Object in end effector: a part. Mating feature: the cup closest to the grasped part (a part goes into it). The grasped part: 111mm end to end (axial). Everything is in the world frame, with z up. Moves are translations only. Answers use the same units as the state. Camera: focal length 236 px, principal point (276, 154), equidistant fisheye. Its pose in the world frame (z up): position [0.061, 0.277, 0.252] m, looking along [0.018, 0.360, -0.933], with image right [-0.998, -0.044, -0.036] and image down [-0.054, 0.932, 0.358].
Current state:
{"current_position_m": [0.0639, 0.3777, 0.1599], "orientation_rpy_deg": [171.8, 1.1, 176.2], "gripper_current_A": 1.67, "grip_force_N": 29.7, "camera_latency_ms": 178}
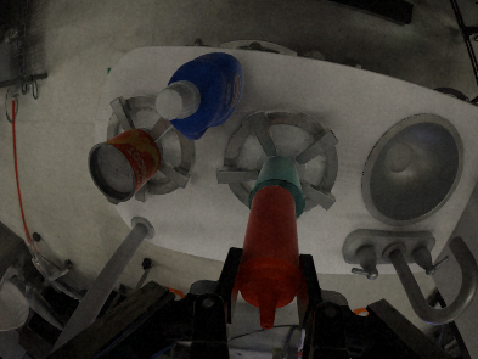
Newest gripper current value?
1.67 A

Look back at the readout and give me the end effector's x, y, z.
[0.0639, 0.3777, 0.1599]
